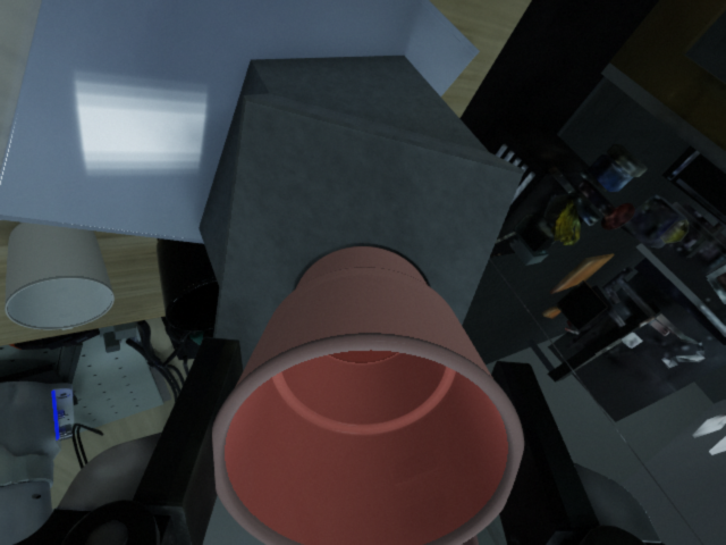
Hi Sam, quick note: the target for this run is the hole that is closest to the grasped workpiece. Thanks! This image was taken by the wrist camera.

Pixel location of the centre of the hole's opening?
(361,311)
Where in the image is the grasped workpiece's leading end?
(362,308)
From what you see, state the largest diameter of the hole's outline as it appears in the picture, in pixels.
145 px
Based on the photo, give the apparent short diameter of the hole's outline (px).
127 px
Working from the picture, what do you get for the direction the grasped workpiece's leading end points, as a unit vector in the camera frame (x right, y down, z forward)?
[-0.02, -0.41, 0.91]
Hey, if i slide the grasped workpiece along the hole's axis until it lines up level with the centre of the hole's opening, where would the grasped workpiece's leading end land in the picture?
(362,304)
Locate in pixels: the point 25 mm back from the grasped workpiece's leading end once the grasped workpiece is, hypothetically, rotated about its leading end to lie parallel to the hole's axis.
(362,351)
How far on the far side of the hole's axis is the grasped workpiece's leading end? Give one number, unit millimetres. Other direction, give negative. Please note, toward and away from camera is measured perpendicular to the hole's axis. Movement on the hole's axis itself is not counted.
-3
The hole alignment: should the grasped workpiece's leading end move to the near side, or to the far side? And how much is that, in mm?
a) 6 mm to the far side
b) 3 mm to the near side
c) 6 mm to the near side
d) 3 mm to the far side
d
